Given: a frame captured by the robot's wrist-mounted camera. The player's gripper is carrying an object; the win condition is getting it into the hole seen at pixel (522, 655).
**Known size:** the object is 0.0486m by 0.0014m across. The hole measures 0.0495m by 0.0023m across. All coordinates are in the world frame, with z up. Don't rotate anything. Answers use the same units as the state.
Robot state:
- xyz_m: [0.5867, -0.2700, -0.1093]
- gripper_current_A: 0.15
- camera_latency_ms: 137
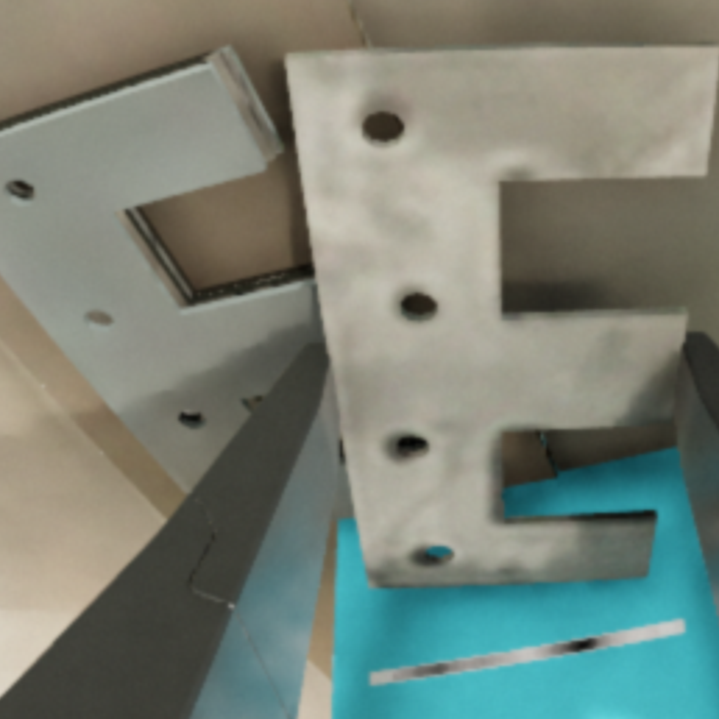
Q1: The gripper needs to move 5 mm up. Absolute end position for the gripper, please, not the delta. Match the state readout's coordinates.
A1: [0.5867, -0.2700, -0.1043]
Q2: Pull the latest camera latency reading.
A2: 137 ms
